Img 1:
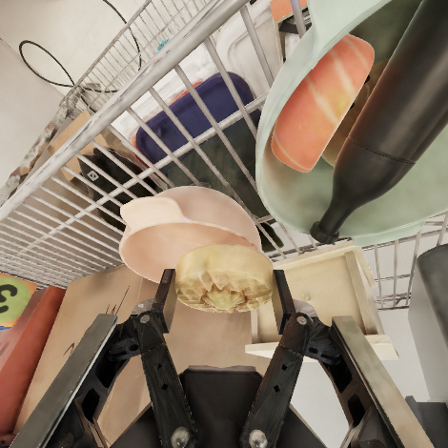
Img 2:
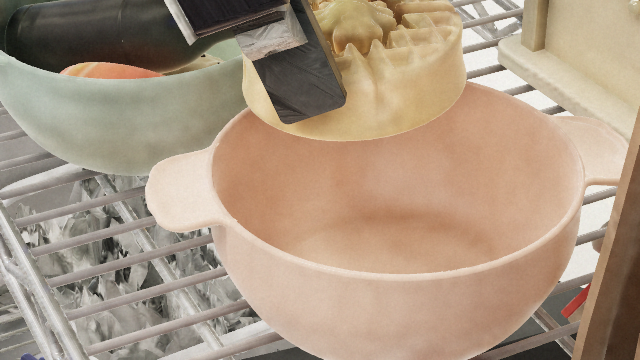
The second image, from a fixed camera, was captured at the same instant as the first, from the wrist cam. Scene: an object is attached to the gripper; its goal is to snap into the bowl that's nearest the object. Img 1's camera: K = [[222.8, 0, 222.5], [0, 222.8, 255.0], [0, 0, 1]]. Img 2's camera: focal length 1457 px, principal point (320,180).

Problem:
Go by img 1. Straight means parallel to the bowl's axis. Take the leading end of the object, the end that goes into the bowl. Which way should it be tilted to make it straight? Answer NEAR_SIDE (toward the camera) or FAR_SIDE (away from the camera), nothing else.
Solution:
NEAR_SIDE
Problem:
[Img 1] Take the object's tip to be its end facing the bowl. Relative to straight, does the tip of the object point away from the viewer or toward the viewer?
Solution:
away
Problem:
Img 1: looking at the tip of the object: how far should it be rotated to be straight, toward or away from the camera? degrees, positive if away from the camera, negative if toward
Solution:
-4°
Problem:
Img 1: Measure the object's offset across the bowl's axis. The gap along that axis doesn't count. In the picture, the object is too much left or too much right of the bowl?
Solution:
Too much right
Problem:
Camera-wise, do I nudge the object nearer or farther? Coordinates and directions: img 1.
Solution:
farther
